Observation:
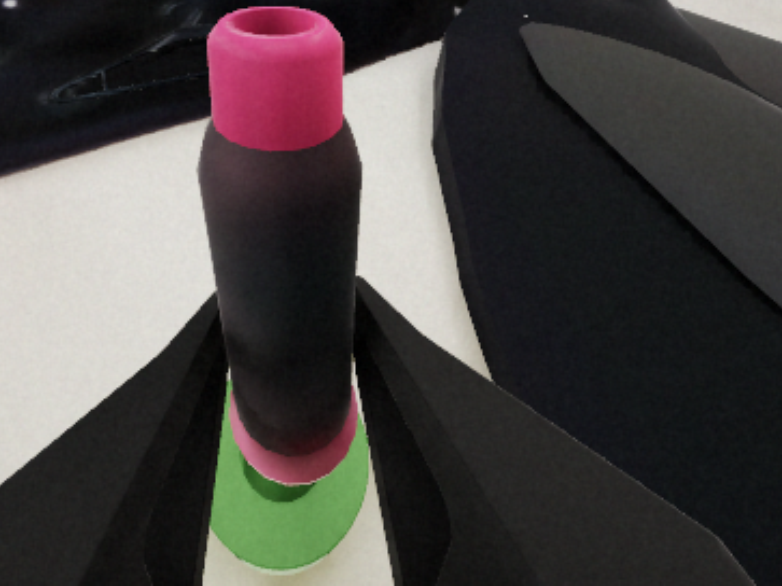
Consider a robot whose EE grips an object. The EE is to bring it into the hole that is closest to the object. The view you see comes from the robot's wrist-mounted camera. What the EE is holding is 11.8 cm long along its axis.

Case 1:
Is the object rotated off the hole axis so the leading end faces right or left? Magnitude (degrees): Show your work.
Leading end at (293, 407)
50 mm back along its center line: (292, 317)
If it were straight, that would be at (298, 334)
The difference has a component of 6.0 px left
At about 4.26 px/mm, that's 6.0 / 4.26 = 1.4 mm
Its tail end leans asin(1.4 / 50) = 2° that way, so its leading end points right
Answer: right, 2 degrees
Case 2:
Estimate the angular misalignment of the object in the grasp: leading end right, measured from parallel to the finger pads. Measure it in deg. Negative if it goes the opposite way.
0
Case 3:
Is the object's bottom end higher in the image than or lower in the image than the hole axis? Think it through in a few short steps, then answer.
Leading end at (293, 407), hole at (281, 446)
Gap along the axis ≈ 88.9 mm
Pushed straight in, it lands at (289, 470)
Its miss has a component of 24.5 px down in the image
Scale that way ≈ 2.54 px/mm
Offset = 24.5 / 2.54 = 9.6 mm
Answer: lower
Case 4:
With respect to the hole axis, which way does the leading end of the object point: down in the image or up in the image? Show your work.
Leading end at (293, 407)
50 mm back along its center line: (292, 317)
If it were straight, that would be at (298, 334)
The difference has a component of 17.3 px up in the image
At about 4.11 px/mm, that's 17.3 / 4.11 = 4.2 mm
Its tail end leans asin(4.2 / 50) = 5° that way, so its leading end points down in the image
Answer: down
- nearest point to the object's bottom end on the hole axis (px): (282, 374)
